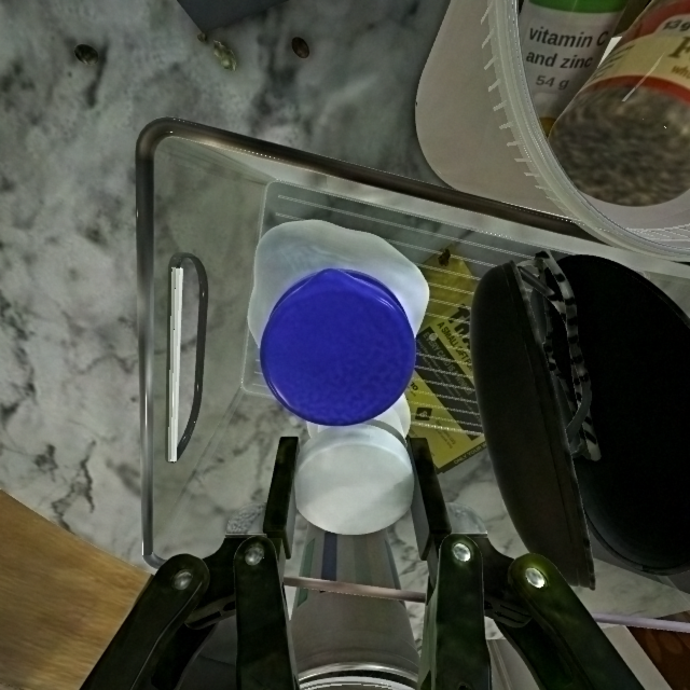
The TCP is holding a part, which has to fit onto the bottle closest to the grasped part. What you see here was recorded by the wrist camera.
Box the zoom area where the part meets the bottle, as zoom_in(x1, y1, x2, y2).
zoom_in(270, 320, 460, 510)
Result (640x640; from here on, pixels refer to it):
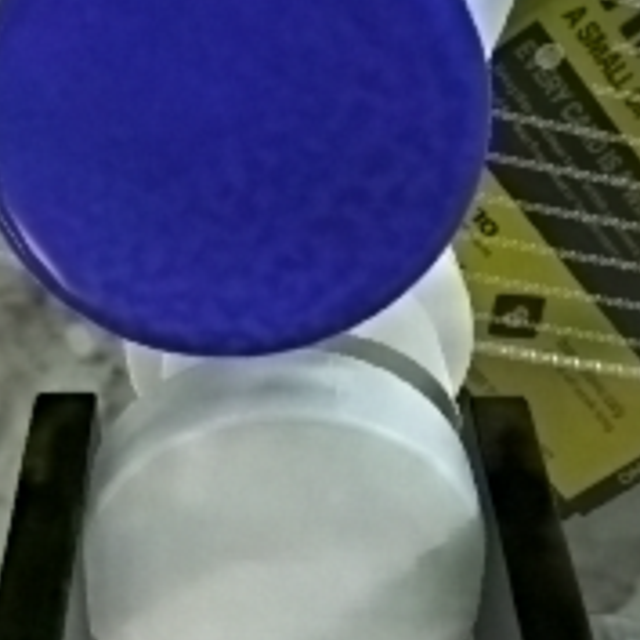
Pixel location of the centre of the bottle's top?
(310, 461)
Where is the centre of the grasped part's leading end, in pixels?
(279, 506)
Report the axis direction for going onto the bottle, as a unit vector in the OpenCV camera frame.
[-0.03, -0.40, 0.92]
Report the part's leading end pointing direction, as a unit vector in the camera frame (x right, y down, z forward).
[-0.01, -0.40, 0.92]
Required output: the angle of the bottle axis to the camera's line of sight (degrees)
42°
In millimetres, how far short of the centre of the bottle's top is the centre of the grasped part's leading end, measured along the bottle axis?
11 mm
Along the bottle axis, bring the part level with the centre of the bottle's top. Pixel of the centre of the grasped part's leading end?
(275, 442)
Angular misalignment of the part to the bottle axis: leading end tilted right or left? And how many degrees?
Right, 1°
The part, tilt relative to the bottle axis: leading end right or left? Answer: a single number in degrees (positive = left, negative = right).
-1
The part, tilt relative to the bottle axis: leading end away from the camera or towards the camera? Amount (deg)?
0°
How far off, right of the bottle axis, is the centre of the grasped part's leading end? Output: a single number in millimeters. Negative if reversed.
-4
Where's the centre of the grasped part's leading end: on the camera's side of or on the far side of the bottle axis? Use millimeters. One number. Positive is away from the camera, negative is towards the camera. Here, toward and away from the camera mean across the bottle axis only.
-4
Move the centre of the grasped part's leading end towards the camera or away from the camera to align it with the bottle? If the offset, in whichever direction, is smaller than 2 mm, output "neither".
Away
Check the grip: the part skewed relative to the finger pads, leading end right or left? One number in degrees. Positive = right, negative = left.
0
